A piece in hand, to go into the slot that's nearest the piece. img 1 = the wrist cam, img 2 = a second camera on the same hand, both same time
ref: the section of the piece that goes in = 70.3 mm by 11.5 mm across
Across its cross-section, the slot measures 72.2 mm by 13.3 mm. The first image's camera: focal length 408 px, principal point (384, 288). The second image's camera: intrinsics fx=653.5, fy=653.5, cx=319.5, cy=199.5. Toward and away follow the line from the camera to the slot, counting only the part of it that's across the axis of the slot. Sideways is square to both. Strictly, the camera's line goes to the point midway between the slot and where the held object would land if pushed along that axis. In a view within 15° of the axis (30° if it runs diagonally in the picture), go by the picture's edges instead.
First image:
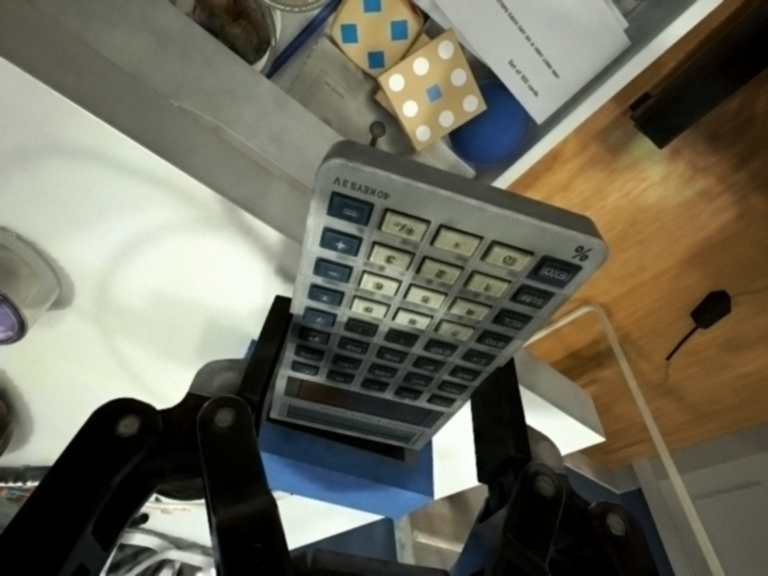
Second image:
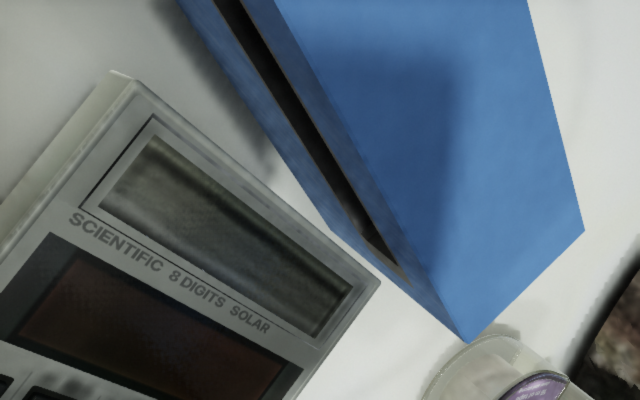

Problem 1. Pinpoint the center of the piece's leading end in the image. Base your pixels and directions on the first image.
(348, 423)

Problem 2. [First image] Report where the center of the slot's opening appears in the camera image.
(340, 429)

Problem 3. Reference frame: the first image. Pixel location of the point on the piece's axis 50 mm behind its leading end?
(377, 370)

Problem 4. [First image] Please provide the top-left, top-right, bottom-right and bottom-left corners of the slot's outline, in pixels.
(272, 395), (404, 436), (404, 461), (265, 421)

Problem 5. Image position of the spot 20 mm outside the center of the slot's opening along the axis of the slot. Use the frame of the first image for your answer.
(358, 411)

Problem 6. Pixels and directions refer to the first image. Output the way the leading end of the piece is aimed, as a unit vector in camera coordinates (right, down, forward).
[-0.28, 0.63, 0.72]

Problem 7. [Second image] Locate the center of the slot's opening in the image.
(311, 139)

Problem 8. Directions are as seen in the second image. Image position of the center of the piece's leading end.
(269, 191)

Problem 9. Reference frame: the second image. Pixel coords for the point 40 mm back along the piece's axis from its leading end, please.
(129, 373)

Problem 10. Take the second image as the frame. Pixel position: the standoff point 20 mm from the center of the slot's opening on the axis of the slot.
(228, 210)

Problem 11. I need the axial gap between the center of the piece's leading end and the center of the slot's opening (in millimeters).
12.2 mm

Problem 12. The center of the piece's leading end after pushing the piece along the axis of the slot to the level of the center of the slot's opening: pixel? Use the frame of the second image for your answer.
(320, 147)

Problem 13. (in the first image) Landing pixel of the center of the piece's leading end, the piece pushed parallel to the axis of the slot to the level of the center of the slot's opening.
(338, 433)

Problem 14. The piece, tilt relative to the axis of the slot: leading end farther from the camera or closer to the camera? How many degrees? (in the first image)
farther, 10°

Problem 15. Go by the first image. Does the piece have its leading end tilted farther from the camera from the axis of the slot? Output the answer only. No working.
yes

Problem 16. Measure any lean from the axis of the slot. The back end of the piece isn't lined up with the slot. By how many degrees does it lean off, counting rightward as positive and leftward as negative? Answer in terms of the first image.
-7°

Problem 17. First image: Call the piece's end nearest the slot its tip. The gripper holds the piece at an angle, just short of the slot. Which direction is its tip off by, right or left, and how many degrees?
Right, 7 degrees

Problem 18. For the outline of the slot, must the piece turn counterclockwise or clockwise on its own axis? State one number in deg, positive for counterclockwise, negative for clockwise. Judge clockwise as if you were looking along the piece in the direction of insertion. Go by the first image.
1

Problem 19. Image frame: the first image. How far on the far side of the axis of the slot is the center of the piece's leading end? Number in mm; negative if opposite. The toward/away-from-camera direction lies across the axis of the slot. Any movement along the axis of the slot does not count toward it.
-2.6

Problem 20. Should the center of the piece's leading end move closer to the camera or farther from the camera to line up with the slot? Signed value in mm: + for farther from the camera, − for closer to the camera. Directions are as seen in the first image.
2.6
